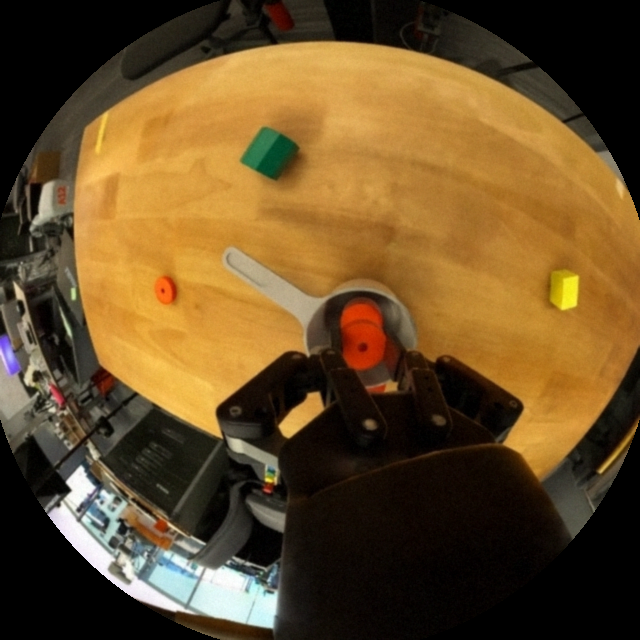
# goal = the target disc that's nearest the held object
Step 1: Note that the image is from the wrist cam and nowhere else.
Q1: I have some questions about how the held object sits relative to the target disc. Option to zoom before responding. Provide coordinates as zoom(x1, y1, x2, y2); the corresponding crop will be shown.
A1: zoom(330, 280, 430, 380)
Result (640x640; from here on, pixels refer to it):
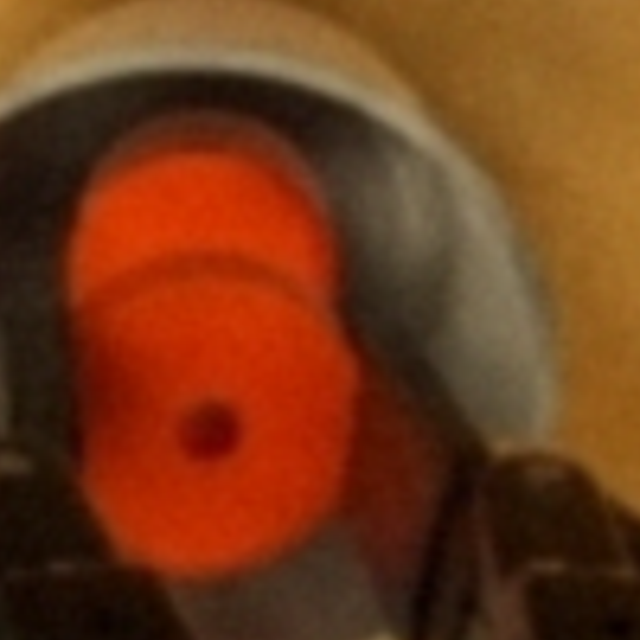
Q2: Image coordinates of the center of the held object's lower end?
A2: x=194, y=395
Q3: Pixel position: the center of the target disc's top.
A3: x=202, y=279
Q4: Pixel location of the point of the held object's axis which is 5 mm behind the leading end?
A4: x=200, y=415
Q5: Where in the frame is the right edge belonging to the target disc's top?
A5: x=338, y=291
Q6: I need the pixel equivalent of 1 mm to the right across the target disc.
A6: 7.2
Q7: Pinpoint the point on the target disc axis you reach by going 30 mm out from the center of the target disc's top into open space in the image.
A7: x=192, y=379
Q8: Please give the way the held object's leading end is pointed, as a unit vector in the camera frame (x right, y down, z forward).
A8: [0.02, -0.36, 0.93]
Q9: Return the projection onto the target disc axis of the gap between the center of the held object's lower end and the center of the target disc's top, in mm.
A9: 34.1
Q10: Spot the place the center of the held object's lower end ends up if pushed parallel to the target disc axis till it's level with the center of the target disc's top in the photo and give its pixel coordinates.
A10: x=205, y=280
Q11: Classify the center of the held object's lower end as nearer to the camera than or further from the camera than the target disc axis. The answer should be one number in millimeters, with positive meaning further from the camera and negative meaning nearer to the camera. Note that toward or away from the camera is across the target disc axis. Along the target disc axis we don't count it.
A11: 0.0
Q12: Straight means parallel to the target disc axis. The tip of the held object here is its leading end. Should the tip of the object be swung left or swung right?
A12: It should be swung right.
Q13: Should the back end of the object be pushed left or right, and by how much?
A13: Left, 10°
